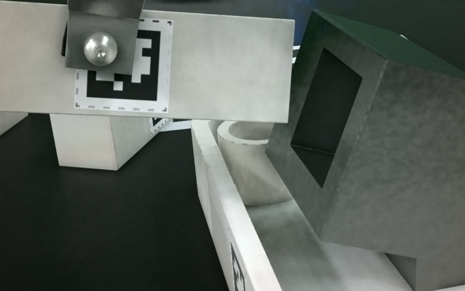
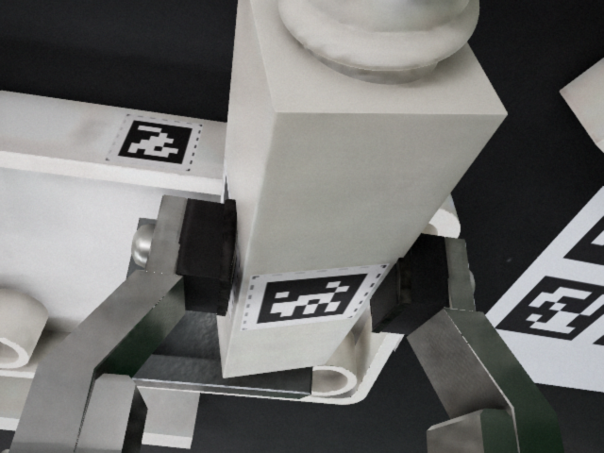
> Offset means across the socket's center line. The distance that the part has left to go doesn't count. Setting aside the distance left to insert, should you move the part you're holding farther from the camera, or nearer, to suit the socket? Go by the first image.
Nearer
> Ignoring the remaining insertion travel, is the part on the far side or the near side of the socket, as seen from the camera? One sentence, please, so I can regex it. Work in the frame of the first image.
It is on the far side.
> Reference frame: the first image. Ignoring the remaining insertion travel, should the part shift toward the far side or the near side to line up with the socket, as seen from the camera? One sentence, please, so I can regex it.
It should shift toward the near side.
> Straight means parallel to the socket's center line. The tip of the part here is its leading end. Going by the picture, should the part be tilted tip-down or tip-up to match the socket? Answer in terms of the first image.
tip-down
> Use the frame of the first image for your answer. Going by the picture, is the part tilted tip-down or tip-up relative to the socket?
tip-up
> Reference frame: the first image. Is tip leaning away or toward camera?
toward
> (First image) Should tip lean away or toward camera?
away
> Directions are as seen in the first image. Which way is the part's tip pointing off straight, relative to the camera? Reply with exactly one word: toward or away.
toward
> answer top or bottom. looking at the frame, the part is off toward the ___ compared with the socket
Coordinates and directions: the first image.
top
